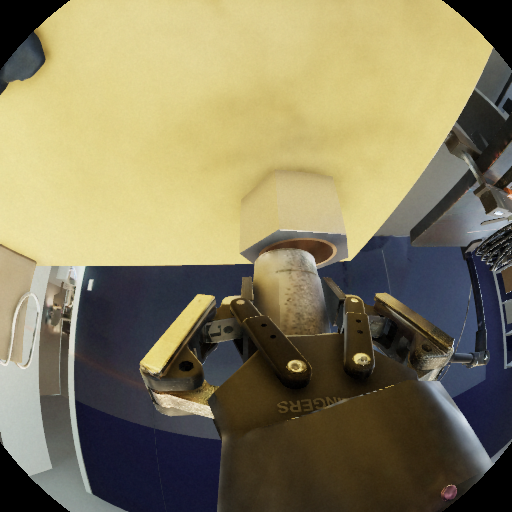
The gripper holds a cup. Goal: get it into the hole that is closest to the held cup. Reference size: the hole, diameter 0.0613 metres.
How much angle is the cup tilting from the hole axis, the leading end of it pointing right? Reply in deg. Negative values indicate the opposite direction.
-1
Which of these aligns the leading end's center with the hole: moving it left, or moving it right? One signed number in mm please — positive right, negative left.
11.4
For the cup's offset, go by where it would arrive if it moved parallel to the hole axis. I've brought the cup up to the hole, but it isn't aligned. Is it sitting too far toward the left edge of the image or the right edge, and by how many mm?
The left edge, 11.4 mm
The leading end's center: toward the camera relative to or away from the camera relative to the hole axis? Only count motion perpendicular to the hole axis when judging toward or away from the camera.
Toward
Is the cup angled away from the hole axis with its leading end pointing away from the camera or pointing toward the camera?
Away
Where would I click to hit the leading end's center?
(284, 261)
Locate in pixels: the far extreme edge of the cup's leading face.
(286, 271)
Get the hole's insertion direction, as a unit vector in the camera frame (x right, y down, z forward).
[-0.01, -0.92, 0.38]
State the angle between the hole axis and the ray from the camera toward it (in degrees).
68°
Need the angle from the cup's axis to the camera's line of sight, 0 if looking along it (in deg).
67°
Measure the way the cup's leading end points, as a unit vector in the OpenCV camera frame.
[-0.01, -0.91, 0.42]
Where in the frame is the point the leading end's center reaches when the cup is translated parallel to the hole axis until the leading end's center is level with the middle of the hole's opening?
(284, 253)
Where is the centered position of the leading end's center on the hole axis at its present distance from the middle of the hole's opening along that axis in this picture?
(298, 263)
